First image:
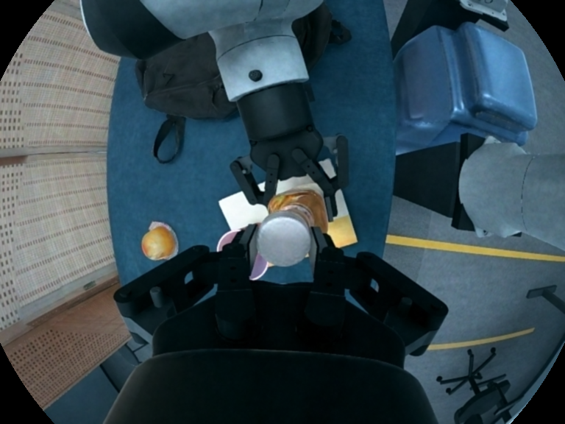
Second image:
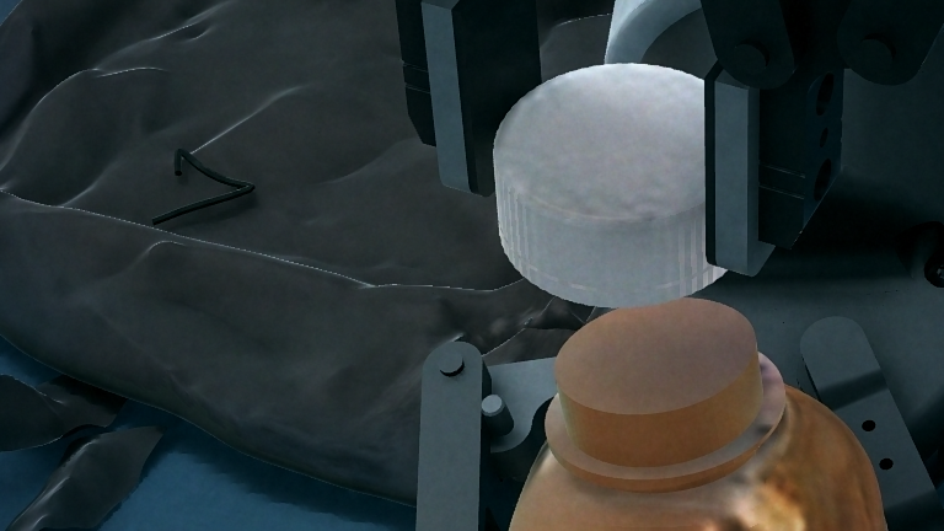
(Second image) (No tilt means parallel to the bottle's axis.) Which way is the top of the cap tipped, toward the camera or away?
toward
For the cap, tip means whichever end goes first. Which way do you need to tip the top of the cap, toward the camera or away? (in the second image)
away
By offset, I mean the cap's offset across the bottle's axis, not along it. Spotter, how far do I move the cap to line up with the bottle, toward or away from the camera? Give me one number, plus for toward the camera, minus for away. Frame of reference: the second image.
+2.4 mm
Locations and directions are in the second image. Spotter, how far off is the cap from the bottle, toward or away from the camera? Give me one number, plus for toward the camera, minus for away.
-2.4 mm
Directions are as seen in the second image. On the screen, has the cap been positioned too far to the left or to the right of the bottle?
It has been positioned too far to the left.
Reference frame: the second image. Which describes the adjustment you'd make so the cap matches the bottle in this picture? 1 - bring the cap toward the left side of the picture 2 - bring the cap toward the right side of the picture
2
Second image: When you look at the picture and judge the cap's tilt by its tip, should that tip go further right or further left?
The tip should go further right.
